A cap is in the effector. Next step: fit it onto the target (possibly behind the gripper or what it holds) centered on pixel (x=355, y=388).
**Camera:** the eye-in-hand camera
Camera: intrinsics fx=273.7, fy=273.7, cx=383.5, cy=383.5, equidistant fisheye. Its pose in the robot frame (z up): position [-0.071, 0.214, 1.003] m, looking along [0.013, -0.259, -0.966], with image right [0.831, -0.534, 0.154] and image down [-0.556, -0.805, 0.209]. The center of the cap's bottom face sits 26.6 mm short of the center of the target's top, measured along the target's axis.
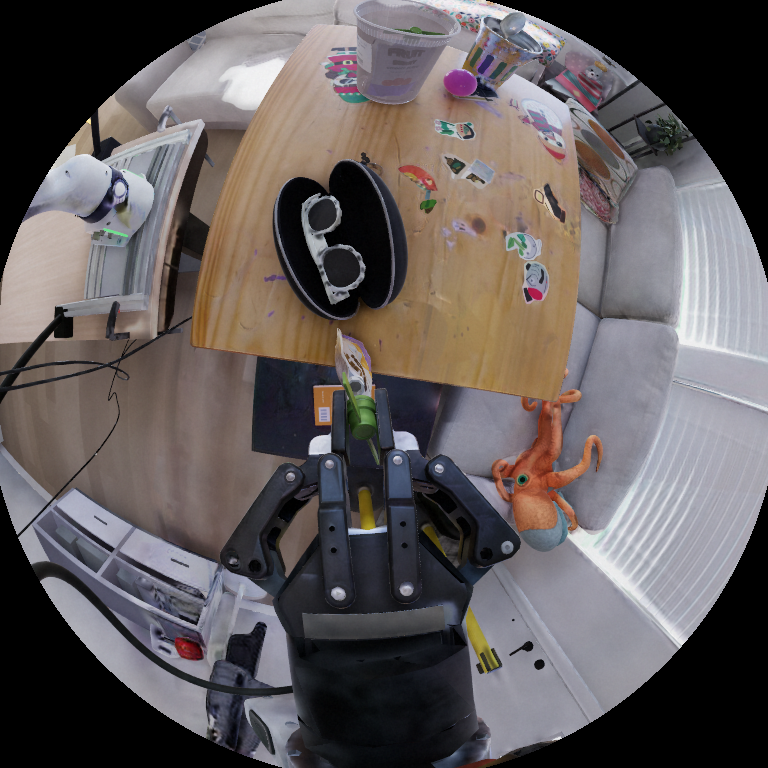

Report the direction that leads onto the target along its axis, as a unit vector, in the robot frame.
[0.00, 0.00, -1.00]
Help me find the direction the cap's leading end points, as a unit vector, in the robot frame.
[0.20, 0.38, -0.90]
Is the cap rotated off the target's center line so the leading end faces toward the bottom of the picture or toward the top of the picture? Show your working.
Leading end at (360, 406)
20 mm back along its center line: (364, 432)
If it were straight, that would be at (362, 418)
The difference has a component of 15.8 px toward the bottom of the picture
At about 1.84 px/mm, that's 15.8 / 1.84 = 8.6 mm
Its tail end leans asin(8.6 / 20) = 25° that way, so its leading end points toward the top of the picture
Final answer: up
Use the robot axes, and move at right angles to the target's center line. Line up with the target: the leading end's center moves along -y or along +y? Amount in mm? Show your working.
Move right ≈ -1.3 mm, along [0.84, -0.54, 0.00]
Move toward the bottom of the picture ≈ -4.6 mm, along [-0.54, -0.84, 0.00]
y: -1.3 × -0.54 + -4.6 × -0.84 = 4.6 mm
Final answer: +y, 4.6 mm
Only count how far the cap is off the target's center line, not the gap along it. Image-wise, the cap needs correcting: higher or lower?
Higher
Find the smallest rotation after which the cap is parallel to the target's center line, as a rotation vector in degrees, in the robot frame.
[-23, 12, 0]
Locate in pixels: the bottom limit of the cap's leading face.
(359, 418)
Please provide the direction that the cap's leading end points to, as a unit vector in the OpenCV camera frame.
[-0.18, -0.61, 0.77]
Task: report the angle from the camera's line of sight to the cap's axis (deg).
43°
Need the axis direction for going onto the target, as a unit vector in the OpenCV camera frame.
[-0.15, -0.21, 0.97]
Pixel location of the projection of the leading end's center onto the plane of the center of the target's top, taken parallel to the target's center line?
(357, 395)
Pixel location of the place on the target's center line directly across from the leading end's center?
(357, 399)
